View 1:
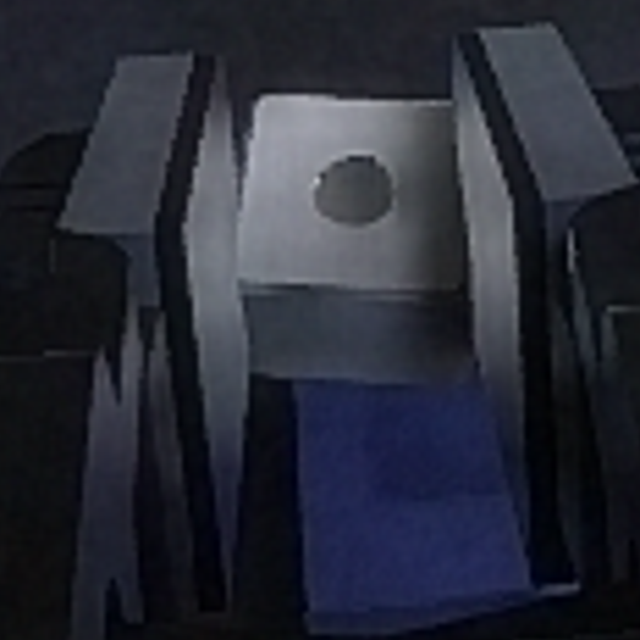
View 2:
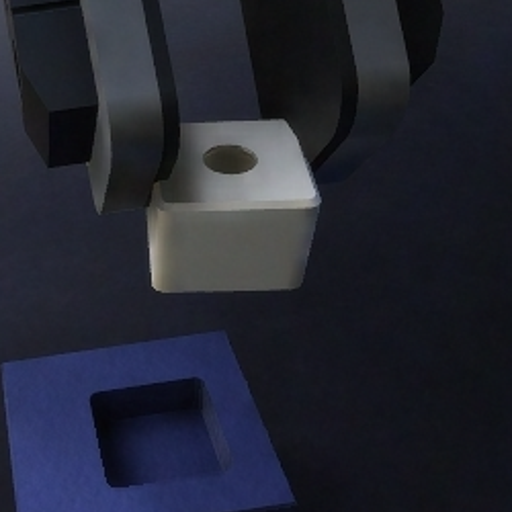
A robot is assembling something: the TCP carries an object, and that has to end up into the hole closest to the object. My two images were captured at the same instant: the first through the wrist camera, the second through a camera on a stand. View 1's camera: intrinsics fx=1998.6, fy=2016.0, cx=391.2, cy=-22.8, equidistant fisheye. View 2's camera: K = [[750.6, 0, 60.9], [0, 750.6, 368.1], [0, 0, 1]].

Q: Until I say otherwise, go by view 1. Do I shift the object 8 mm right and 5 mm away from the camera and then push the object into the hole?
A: No. Roll the object 9.4° counterclockwise, as seen from its back end. Then make that move, and slide it straight in.
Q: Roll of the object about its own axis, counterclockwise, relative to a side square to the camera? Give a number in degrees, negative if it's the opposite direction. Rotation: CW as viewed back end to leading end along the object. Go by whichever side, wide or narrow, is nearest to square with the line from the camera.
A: -10.4
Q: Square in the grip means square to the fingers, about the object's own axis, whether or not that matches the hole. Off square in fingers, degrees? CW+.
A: +9.5°
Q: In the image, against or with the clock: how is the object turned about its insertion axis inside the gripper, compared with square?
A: with the clock
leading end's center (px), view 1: (365, 285)
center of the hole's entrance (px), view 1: (465, 403)
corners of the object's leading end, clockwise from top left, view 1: (266, 187), (485, 197), (471, 391), (237, 377)
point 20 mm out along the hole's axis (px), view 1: (465, 281)
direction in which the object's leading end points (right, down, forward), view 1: [0.04, 0.66, 0.75]
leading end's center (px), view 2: (219, 247)
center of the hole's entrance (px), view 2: (158, 429)
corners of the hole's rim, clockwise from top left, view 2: (87, 393), (202, 375), (236, 469), (108, 489)
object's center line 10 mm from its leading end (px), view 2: (227, 175)
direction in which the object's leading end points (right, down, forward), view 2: [0.06, 0.67, 0.74]
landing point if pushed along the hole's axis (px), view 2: (204, 399)
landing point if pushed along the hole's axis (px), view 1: (377, 454)
